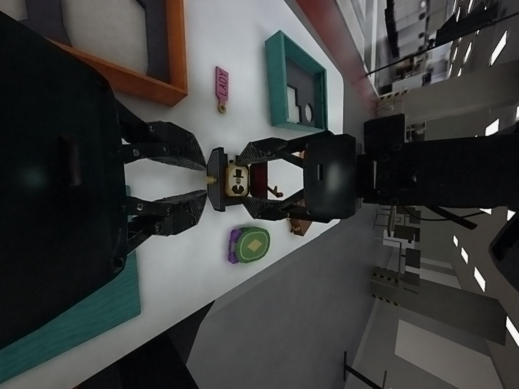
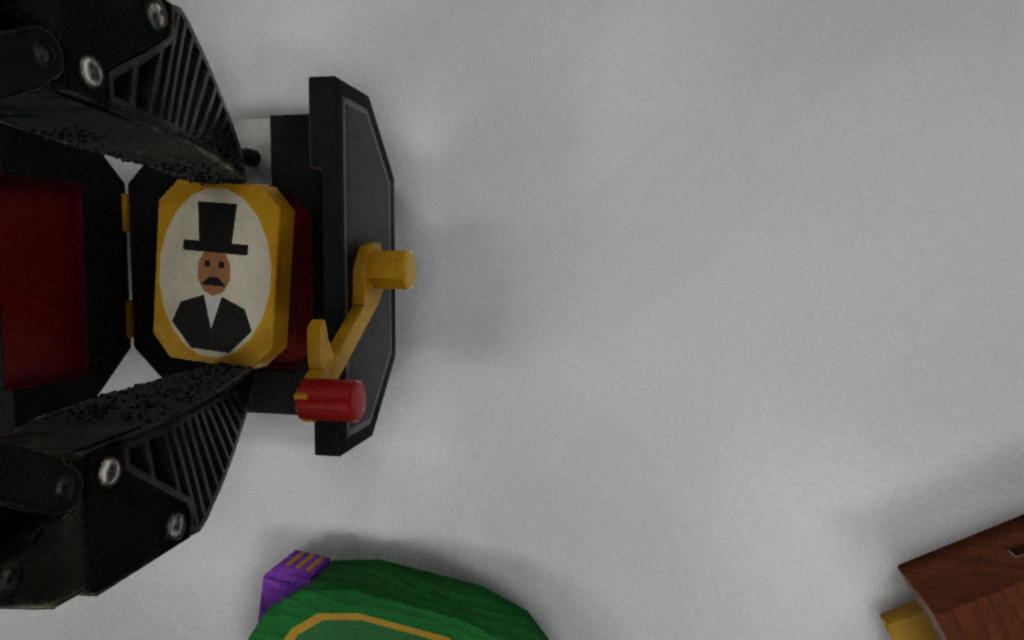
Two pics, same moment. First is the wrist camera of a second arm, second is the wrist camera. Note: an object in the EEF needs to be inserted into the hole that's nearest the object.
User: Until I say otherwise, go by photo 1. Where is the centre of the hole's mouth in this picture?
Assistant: (232, 182)
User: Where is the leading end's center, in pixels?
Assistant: (235, 181)
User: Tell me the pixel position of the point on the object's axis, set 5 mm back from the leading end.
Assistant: (237, 181)
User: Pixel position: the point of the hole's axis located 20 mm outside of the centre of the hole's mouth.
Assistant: (240, 182)
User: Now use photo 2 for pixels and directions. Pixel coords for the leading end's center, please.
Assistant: (231, 273)
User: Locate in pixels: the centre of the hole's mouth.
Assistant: (246, 281)
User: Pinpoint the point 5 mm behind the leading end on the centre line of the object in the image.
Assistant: (218, 273)
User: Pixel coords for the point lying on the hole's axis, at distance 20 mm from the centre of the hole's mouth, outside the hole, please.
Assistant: (203, 283)
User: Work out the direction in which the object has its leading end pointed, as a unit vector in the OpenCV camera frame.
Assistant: [0.28, -0.06, 0.96]
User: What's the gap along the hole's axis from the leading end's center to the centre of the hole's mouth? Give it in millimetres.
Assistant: 8.2 mm
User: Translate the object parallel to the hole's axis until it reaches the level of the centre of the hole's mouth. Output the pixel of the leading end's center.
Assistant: (247, 272)
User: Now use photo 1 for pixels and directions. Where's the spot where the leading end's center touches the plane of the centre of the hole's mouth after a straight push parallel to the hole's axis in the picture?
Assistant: (232, 181)
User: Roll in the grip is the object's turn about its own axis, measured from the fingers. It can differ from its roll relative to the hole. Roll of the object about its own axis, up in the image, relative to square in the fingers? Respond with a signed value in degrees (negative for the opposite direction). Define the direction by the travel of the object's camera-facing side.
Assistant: 5.8
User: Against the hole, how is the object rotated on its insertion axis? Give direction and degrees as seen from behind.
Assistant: Clockwise 4.6°
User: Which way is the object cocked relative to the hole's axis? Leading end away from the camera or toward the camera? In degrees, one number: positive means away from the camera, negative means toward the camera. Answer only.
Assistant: 4.5
